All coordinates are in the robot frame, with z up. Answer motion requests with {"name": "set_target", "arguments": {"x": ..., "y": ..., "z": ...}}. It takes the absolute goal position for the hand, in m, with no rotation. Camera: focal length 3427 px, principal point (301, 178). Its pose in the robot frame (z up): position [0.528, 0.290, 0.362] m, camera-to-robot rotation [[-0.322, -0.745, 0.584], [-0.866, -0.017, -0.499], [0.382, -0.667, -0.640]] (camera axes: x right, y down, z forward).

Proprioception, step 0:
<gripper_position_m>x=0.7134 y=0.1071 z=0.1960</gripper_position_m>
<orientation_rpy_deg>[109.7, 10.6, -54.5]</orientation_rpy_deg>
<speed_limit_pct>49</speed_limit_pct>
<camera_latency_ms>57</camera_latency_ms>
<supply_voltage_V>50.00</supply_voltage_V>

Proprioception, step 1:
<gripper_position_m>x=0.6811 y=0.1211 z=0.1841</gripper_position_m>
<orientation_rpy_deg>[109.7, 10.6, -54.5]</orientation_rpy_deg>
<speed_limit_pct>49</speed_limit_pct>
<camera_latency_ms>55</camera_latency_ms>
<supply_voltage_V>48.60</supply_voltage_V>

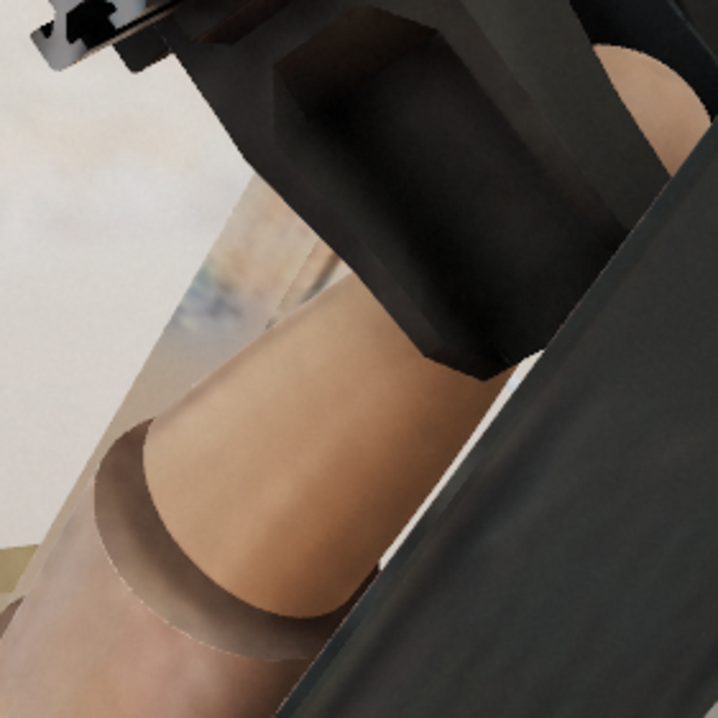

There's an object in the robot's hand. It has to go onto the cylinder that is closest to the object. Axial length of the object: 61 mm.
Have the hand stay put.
{"name": "set_target", "arguments": {"x": 0.6811, "y": 0.1211, "z": 0.1841}}
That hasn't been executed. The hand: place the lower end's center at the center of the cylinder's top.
{"name": "set_target", "arguments": {"x": 0.6809, "y": 0.1211, "z": 0.1807}}
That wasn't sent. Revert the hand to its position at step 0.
{"name": "set_target", "arguments": {"x": 0.7134, "y": 0.1071, "z": 0.1960}}
